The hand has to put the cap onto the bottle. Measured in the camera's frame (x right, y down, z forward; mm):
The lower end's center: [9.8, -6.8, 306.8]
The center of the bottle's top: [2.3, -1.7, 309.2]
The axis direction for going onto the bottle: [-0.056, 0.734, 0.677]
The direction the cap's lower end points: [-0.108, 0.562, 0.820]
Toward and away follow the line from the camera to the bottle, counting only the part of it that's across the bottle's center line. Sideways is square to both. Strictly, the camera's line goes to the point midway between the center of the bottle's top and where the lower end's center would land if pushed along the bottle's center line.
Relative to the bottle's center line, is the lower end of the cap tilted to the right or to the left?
Left
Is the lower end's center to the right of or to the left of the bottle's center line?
Right
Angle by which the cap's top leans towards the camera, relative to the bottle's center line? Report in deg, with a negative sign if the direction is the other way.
12.6
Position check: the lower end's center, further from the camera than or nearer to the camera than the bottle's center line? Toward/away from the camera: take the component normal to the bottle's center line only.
Further
